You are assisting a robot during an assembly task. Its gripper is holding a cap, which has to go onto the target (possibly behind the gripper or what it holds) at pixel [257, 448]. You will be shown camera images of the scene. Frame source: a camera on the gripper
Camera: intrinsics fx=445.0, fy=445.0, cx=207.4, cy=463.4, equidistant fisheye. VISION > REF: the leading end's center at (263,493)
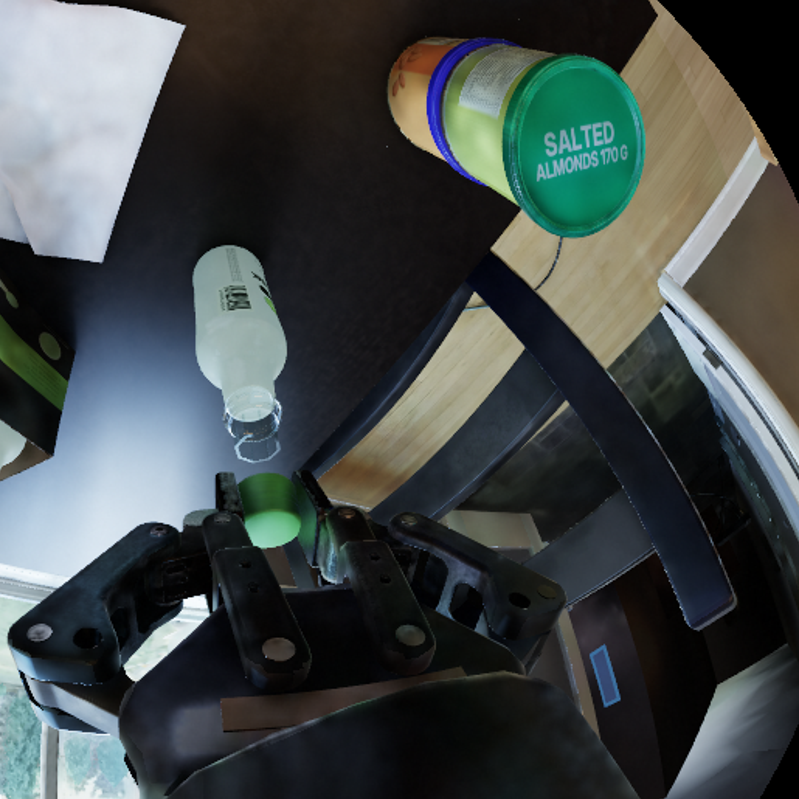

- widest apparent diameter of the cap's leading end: 65 px
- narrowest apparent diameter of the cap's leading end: 42 px
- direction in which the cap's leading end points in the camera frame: [-0.04, -0.72, 0.70]
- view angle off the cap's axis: 50.4°
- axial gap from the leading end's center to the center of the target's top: 26 mm
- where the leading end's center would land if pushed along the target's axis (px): (255,443)
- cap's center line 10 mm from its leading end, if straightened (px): (266,515)

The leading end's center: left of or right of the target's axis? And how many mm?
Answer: 1 mm left

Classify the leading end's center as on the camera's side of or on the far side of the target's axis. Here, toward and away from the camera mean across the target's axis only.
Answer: camera's side

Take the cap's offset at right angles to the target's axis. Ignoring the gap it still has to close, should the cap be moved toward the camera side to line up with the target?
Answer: No

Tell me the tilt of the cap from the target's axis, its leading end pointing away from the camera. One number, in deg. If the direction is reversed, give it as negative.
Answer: 5.7

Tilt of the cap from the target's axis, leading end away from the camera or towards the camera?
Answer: away
